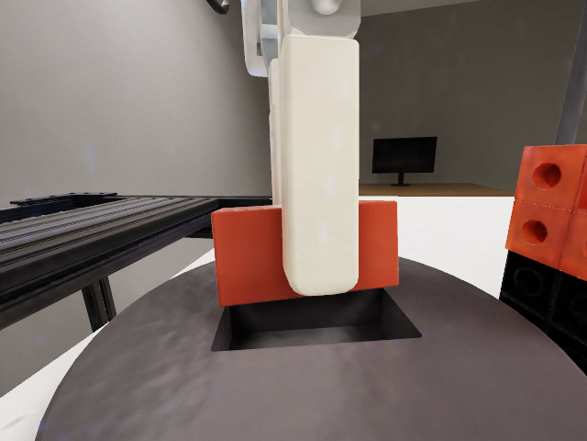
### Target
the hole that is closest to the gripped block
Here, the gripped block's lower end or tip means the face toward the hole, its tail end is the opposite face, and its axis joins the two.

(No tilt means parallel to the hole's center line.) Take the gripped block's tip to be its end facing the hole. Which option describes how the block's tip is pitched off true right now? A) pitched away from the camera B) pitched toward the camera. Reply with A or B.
B

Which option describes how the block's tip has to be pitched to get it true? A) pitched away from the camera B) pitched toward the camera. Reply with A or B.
A

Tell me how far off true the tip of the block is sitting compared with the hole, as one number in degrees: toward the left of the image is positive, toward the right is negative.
-2°

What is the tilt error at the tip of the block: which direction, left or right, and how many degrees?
Right, 2°

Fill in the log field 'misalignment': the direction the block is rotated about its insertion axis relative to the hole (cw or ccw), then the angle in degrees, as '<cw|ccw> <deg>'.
ccw 6

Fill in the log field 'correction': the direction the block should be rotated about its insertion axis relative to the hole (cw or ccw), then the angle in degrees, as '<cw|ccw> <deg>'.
cw 6

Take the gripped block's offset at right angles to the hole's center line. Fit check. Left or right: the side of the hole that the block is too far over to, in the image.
Left

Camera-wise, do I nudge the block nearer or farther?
nearer
